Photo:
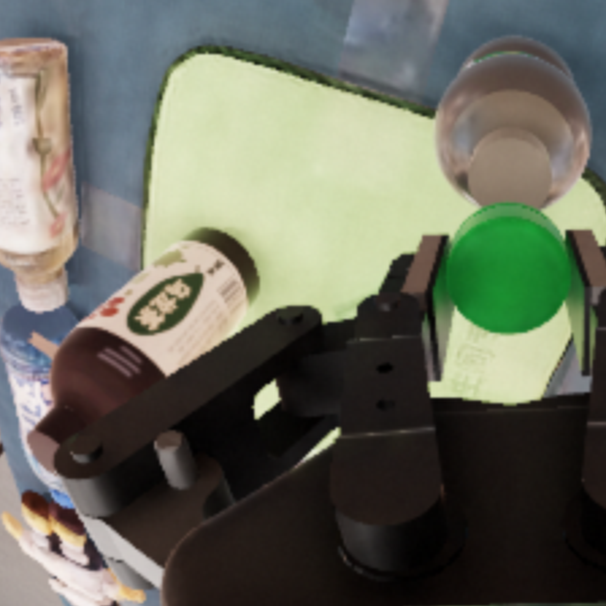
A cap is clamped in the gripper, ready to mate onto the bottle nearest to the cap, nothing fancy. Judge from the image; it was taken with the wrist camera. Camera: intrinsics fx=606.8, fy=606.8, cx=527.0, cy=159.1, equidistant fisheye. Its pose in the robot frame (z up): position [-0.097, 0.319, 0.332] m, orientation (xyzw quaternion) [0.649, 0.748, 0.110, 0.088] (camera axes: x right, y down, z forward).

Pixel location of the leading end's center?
(508, 258)
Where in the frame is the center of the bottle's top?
(509, 179)
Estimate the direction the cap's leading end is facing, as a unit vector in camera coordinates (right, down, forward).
[-0.03, -0.13, 0.99]
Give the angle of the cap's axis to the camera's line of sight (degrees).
17 degrees
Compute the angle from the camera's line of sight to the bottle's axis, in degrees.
18 degrees
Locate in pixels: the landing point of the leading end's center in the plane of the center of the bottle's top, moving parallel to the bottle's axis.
(510, 214)
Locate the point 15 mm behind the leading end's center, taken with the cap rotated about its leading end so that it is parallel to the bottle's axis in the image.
(507, 284)
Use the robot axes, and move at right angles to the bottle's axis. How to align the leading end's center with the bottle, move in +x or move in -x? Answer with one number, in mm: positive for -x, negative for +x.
11.4
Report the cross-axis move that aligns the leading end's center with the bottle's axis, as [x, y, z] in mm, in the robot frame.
[-11.4, -1.7, 0.0]
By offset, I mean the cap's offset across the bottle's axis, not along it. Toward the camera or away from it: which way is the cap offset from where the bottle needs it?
Away
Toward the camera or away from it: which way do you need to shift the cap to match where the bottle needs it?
Toward
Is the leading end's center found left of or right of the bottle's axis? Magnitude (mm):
Right, 0.6 mm
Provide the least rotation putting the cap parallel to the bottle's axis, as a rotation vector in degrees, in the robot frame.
[0, 9, 0]
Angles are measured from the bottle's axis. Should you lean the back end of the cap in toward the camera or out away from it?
away
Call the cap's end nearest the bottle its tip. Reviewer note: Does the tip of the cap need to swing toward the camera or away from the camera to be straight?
The tip needs to swing 9° toward the camera.
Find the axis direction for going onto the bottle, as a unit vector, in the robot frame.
[0.00, 0.00, -1.00]
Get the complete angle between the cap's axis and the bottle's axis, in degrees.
9 degrees
